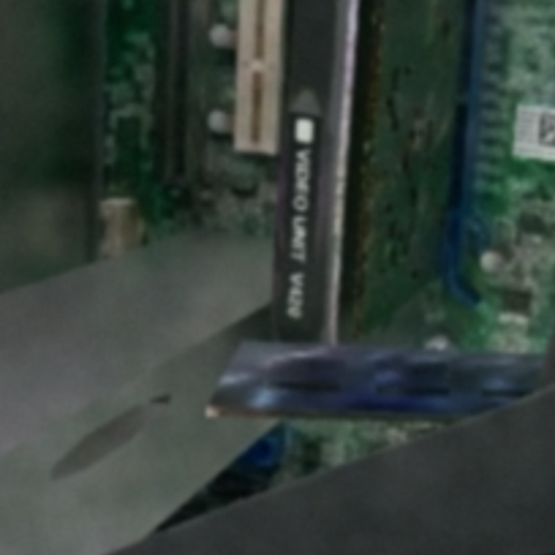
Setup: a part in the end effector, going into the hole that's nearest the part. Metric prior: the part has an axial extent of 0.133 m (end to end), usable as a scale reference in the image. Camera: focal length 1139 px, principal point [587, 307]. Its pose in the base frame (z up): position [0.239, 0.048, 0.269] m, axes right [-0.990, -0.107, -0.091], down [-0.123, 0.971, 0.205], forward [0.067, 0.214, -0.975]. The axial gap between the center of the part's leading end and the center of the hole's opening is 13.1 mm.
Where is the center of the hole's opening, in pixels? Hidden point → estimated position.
[116, 432]
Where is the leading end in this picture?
[226, 374]
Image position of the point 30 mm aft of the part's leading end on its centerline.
[455, 383]
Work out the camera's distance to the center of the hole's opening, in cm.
16.2 cm
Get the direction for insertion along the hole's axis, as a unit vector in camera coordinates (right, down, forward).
[-0.99, -0.12, 0.07]
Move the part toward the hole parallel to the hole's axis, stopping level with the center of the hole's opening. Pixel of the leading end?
[129, 362]
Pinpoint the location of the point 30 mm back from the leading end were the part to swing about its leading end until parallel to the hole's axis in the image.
[451, 404]
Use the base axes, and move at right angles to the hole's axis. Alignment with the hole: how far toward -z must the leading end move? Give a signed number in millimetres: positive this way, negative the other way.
-3.2
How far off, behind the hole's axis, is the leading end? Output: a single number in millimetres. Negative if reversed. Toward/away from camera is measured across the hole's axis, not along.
0.0
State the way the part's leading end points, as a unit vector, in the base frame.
[0.97, 0.02, 0.25]
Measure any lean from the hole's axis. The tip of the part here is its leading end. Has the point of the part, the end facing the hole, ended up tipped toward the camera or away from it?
Toward the camera
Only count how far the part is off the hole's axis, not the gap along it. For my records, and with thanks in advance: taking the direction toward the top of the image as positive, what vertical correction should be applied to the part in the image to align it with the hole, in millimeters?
-9.3 mm
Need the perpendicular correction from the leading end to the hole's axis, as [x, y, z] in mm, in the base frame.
[0.0, 8.8, 3.2]
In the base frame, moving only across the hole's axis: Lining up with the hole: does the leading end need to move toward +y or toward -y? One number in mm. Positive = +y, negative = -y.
8.8
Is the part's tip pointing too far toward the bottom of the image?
Yes
